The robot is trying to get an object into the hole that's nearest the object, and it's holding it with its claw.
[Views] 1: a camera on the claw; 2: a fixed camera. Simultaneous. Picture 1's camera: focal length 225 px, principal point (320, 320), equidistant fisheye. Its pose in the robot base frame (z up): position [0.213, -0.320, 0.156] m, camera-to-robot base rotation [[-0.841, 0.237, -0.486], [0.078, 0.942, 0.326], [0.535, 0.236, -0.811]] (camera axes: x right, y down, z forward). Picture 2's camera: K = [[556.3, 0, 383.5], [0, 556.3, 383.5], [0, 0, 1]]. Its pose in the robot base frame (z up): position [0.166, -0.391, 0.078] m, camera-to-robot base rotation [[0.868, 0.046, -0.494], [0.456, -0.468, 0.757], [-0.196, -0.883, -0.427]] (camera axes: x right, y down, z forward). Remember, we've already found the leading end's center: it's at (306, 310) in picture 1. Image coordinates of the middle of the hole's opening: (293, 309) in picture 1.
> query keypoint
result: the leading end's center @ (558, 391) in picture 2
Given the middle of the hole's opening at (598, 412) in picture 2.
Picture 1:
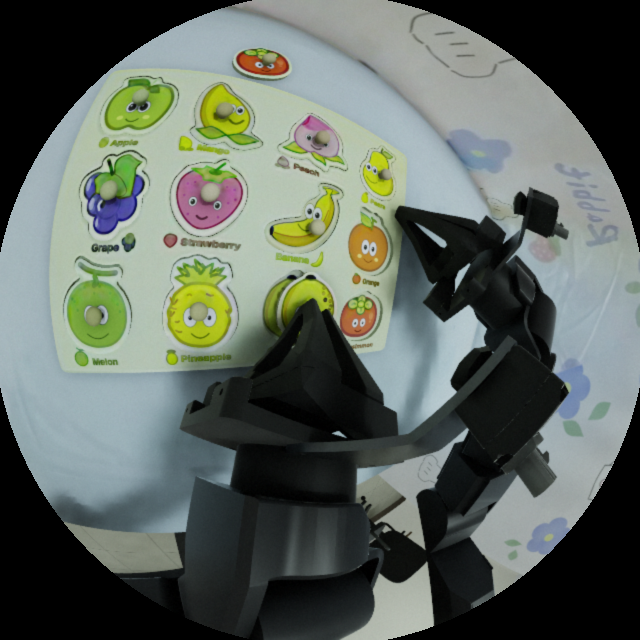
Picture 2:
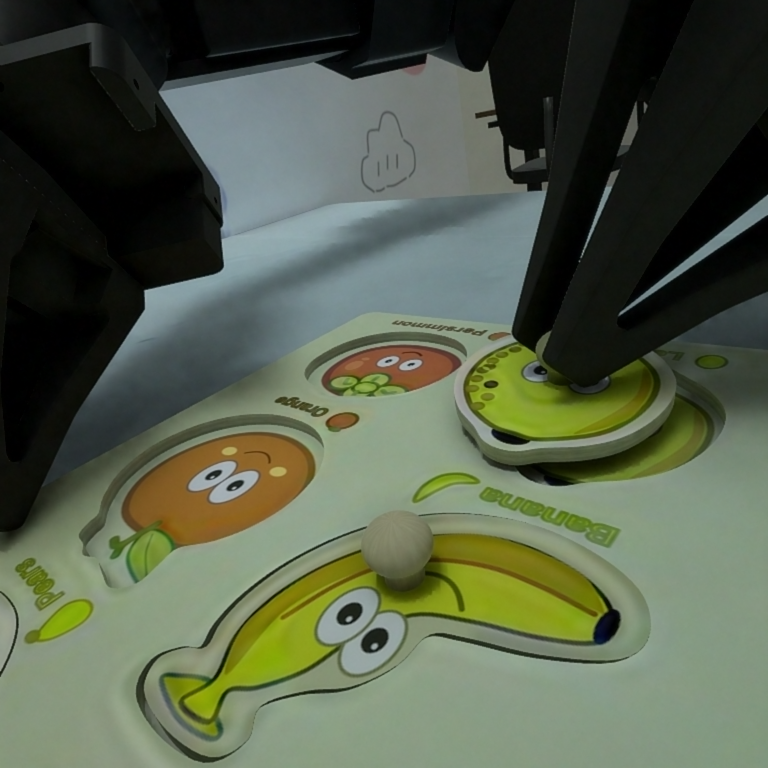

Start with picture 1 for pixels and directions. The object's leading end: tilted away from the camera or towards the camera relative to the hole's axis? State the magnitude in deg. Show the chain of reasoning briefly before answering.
Leading end at (306, 310)
10 mm back along its center line: (312, 313)
If it were straight, that would be at (313, 313)
The difference has a component of 1.3 px towards the camera
At about 1.16 px/mm, that's 1.3 / 1.16 = 1.1 mm
Its back end leans asin(1.1 / 10) = 6° that way, so its leading end points away from the camera
=> 6 deg away
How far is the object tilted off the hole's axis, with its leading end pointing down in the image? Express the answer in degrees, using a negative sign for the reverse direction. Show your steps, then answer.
Leading end at (306, 310)
10 mm back along its center line: (312, 313)
If it were straight, that would be at (313, 313)
The difference has a component of 0.2 px up in the image
At about 1.39 px/mm, that's 0.2 / 1.39 = 0.1 mm
Its back end leans asin(0.1 / 10) = 1° that way, so its leading end points down in the image
=> 1
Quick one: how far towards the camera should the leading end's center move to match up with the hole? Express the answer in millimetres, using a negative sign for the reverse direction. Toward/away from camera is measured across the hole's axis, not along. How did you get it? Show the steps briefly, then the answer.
Picture 1: leading end at (306, 310), hole at (293, 309)
Picture 2: leading end at (558, 391), hole at (598, 412)
Let g be the gap along the axis, d the offset away from picture 1's camera, and s the offset downward in picture 1
s ≈ -3.1 mm
In picture 1 it looks 9.7 mm out along the axis: 0.48 g + 0.88 d + 0.02 s = 9.7
In picture 2 it looks 5.3 mm out along the axis: 0.86 g + 0.35 d + 0.37 s = 5.3
Solving: g = 3.8 mm, d = 9.0 mm
=> 9.0
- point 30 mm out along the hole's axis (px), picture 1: (314, 318)
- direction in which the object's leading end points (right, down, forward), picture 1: [-0.45, -0.19, 0.87]
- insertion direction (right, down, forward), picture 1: [-0.54, -0.24, 0.81]
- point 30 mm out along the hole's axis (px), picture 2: (593, 289)
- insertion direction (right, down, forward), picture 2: [0.20, 0.88, 0.43]
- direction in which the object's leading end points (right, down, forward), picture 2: [0.15, 0.84, 0.52]
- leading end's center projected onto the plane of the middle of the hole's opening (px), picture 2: (559, 404)
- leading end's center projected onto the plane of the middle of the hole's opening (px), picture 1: (304, 309)
